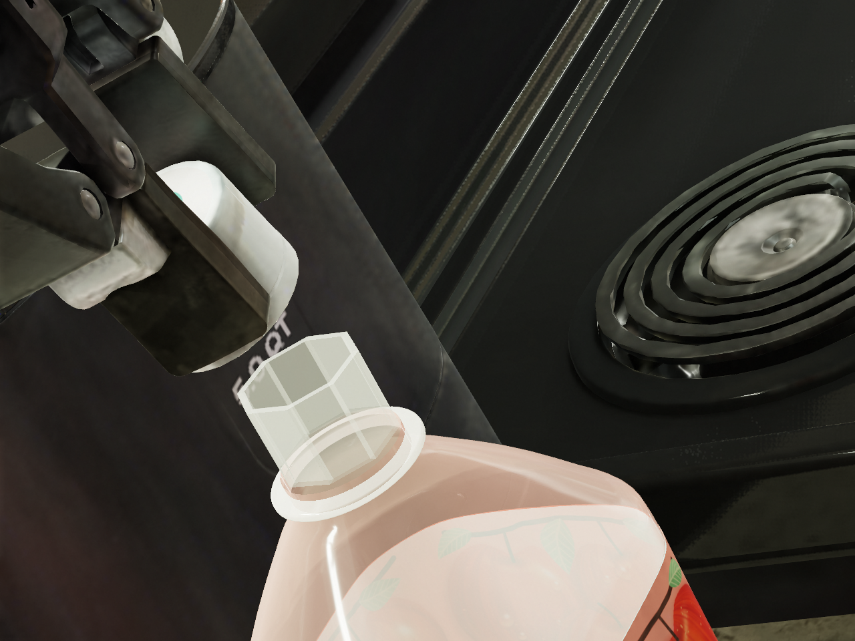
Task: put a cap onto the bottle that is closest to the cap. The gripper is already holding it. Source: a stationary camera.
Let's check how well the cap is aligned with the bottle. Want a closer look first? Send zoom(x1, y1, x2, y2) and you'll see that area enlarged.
zoom(120, 160, 430, 470)
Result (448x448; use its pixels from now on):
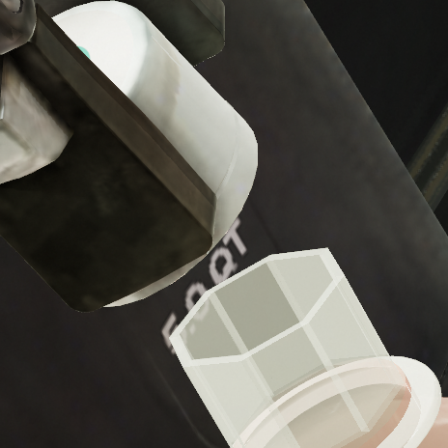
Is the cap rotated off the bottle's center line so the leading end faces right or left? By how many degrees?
Right, 11°
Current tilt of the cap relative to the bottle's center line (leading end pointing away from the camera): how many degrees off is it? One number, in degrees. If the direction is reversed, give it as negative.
10
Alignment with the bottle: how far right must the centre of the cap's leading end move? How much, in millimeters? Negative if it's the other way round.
4.5
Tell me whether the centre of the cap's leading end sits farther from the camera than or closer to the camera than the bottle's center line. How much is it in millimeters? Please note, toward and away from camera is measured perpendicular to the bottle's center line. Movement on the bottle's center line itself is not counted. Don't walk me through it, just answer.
Closer, 4.2 mm
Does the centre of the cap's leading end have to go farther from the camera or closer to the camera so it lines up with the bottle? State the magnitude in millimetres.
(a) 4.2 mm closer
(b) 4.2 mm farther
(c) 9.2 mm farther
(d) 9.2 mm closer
b
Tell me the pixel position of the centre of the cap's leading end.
(159,208)
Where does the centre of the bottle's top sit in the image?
(256,306)
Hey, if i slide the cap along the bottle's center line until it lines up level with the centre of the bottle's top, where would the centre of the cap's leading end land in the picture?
(233,335)
